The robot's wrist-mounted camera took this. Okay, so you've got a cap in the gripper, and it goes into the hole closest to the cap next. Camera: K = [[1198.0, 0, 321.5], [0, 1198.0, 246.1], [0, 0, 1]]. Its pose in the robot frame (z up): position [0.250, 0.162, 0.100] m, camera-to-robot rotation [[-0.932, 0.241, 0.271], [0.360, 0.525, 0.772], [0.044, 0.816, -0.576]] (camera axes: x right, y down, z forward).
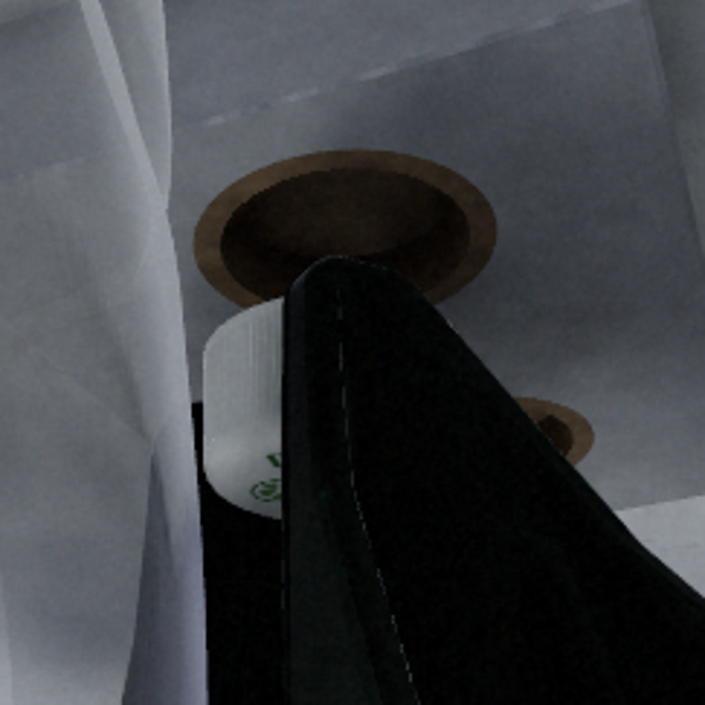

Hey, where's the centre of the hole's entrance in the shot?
[345, 246]

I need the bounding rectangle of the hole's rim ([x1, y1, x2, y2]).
[220, 168, 470, 313]

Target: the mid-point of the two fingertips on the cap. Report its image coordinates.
[347, 380]

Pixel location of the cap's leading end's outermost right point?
[461, 350]

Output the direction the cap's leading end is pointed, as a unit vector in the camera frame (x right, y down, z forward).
[-0.03, -0.83, 0.55]

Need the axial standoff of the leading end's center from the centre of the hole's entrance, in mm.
16

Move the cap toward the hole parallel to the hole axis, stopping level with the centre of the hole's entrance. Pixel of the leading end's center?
[326, 248]

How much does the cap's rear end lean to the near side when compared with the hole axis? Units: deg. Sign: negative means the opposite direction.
-1.5

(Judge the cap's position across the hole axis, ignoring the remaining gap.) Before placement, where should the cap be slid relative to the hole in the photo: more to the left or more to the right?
It should be slid more to the right.

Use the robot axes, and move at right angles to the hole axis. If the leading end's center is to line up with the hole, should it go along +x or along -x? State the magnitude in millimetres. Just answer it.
2 mm -x

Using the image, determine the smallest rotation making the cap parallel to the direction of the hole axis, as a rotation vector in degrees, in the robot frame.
[1, -1, 0]

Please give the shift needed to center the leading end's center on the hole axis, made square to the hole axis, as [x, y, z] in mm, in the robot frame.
[-2.3, 0.7, 0.0]
